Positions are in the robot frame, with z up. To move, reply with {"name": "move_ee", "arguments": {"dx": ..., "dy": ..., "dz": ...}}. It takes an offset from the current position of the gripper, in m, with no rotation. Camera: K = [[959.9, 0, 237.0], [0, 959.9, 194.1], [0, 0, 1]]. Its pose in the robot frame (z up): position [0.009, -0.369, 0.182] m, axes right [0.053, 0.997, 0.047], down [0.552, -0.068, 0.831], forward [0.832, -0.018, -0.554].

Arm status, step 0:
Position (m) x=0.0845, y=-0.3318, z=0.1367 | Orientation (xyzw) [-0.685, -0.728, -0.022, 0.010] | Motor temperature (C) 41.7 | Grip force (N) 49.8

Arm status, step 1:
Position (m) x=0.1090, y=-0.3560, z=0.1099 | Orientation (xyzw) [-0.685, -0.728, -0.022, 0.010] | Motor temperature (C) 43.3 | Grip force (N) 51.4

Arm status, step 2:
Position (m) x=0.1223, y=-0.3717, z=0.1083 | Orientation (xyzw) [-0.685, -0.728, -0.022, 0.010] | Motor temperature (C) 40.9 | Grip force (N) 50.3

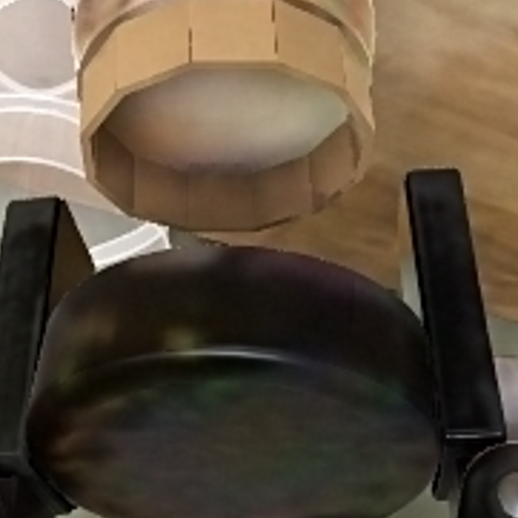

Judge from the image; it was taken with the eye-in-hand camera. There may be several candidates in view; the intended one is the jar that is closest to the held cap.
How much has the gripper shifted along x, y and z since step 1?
x=0.0133, y=-0.0157, z=-0.0016
